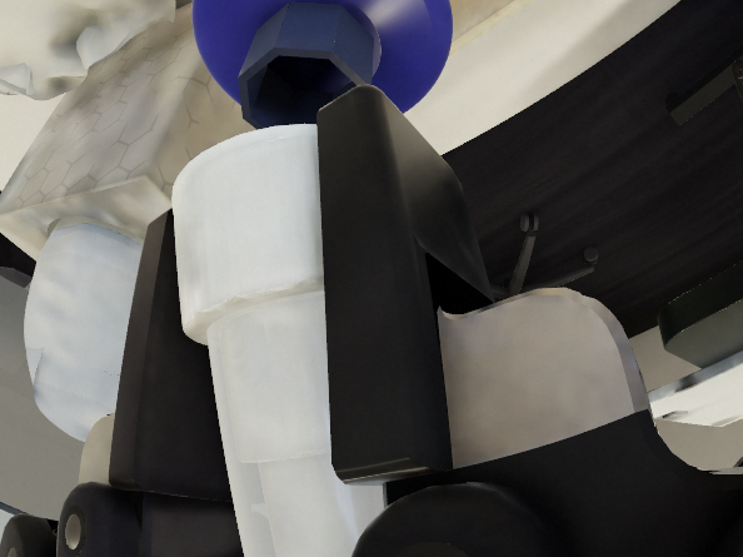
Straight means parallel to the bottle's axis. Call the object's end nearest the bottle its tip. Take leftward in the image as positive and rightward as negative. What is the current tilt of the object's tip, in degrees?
19°
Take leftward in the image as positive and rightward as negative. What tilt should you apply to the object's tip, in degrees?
-19°
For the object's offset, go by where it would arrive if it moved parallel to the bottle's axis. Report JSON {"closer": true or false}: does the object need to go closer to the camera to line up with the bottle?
{"closer": false}
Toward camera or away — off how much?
2 mm toward the camera.
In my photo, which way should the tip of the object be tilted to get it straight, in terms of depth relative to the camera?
Away from the camera
